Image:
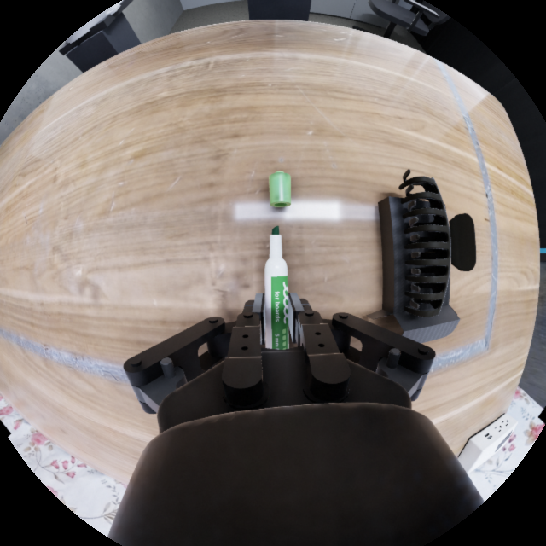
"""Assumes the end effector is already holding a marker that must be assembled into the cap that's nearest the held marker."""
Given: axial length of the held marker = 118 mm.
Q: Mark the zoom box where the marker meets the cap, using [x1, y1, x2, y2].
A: [230, 180, 330, 280]
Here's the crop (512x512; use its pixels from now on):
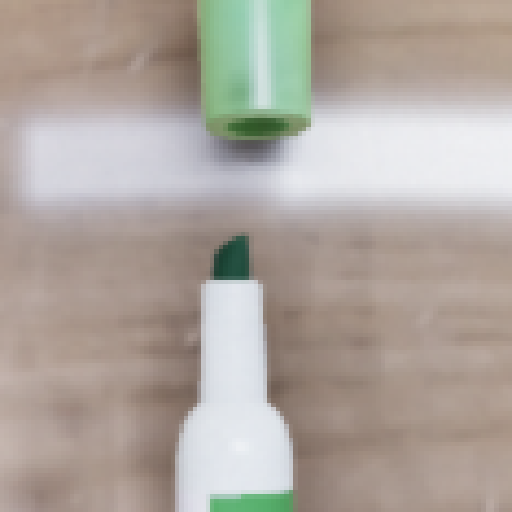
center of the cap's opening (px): (257, 126)
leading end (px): (236, 234)
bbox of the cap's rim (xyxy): [225, 117, 290, 135]
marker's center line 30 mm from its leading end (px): (240, 451)
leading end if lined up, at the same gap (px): (260, 242)
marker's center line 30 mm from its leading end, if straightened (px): (241, 452)
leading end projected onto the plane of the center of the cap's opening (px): (233, 113)
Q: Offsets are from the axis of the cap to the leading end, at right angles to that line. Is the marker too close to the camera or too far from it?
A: Too close
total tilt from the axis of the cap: 3°
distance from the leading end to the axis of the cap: 8 mm
